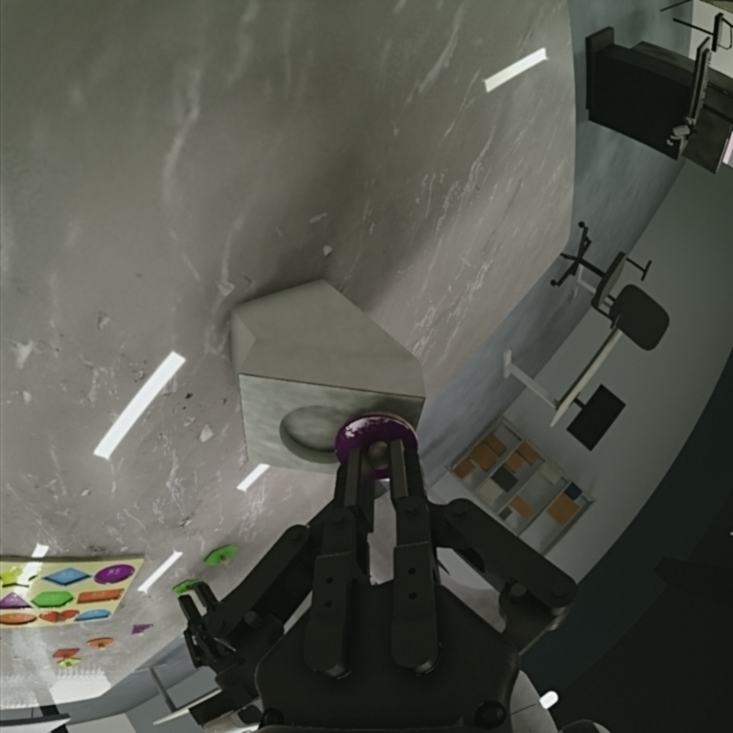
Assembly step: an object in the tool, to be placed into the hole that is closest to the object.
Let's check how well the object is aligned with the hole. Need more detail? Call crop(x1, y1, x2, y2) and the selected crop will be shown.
crop(200, 270, 520, 590)
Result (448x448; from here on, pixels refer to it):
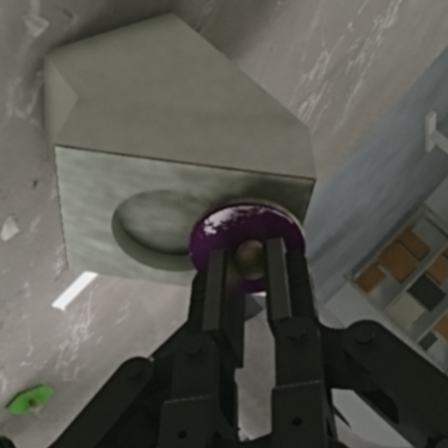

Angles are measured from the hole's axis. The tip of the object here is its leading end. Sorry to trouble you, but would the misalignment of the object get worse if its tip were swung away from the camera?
Yes

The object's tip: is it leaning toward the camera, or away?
away

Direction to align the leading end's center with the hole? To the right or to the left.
Left

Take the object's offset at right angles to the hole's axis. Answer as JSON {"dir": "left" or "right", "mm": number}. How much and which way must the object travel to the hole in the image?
{"dir": "left", "mm": 29}

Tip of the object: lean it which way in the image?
Left

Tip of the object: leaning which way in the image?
Right
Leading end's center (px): (247, 245)
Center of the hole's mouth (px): (168, 233)
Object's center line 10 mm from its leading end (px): (246, 262)
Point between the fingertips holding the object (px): (253, 276)
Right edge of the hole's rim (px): (226, 239)
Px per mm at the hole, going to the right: 2.7
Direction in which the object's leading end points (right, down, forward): [0.05, -0.42, 0.91]
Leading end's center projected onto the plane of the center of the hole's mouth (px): (247, 238)
